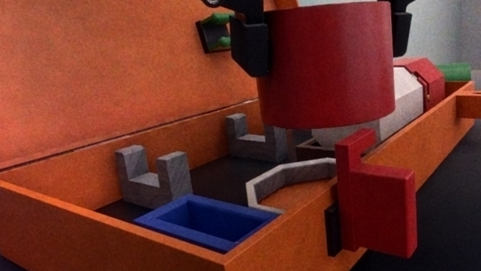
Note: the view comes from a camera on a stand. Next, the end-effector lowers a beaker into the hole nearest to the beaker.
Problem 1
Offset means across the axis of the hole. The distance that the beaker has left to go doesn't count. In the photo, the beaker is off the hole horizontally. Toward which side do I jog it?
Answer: The left side
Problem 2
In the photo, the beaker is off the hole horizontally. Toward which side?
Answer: The right side
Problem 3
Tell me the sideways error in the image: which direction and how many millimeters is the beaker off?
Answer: Right, 7.4 mm
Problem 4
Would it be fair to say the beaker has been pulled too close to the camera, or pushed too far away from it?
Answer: pulled
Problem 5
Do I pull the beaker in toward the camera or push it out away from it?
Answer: Push it out away from the camera, 14.8 mm.
